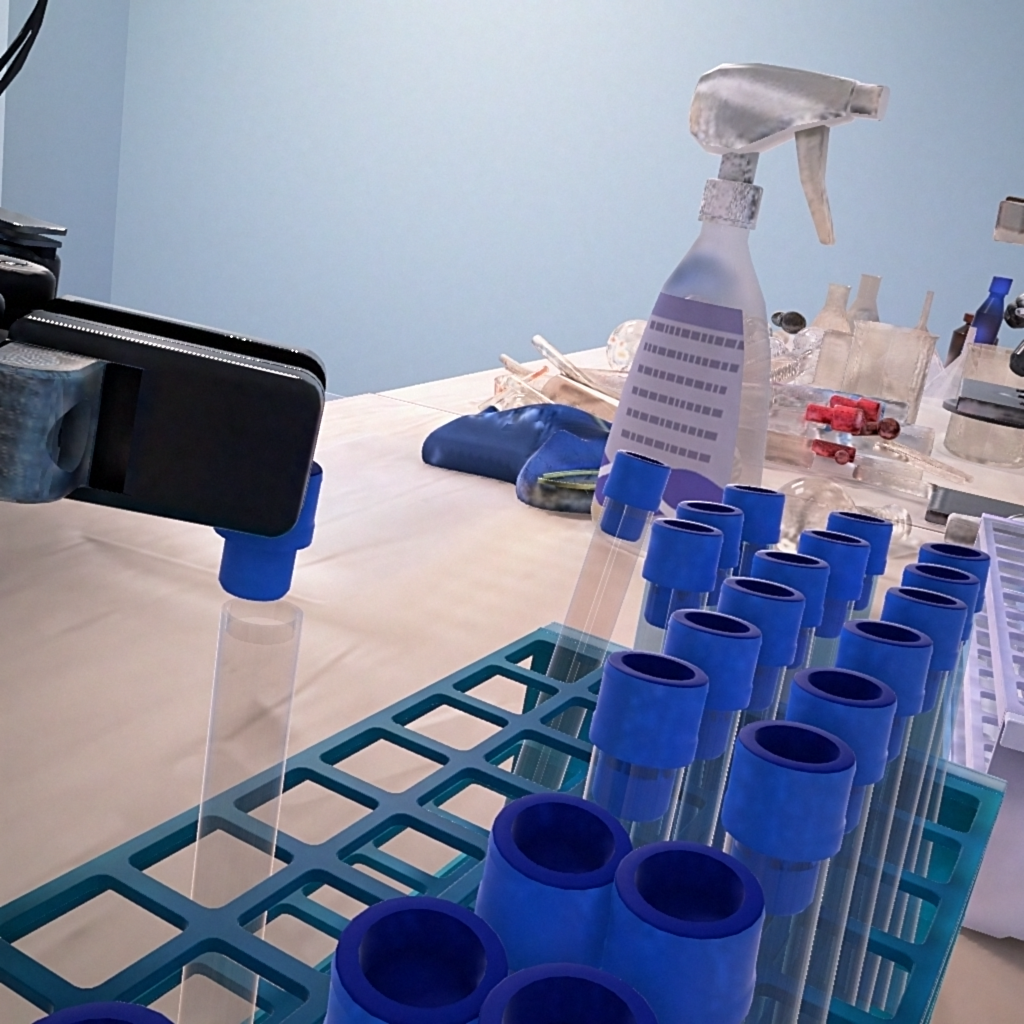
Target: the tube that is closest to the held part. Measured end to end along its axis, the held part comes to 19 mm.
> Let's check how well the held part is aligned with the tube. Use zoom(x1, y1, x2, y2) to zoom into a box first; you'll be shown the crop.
zoom(180, 500, 370, 690)
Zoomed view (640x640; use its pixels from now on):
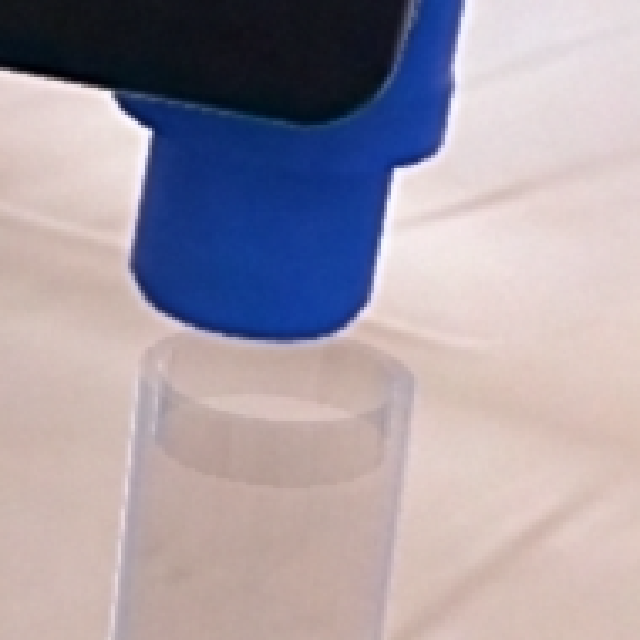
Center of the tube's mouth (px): (279, 376)
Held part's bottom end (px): (247, 300)
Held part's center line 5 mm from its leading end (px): (266, 188)
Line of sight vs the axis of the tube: 68°
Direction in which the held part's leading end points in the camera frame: [-0.22, 0.94, 0.26]
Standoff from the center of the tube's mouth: 5 mm
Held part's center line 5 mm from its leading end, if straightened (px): (258, 187)
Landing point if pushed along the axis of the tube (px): (236, 403)
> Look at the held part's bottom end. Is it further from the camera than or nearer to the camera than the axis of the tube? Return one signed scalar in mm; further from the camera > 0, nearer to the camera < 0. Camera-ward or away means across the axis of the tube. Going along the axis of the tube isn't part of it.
-3
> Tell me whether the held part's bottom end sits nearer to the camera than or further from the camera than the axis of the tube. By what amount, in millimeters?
3 mm nearer
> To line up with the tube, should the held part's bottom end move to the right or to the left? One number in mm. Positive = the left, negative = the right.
-2
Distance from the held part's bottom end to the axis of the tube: 4 mm
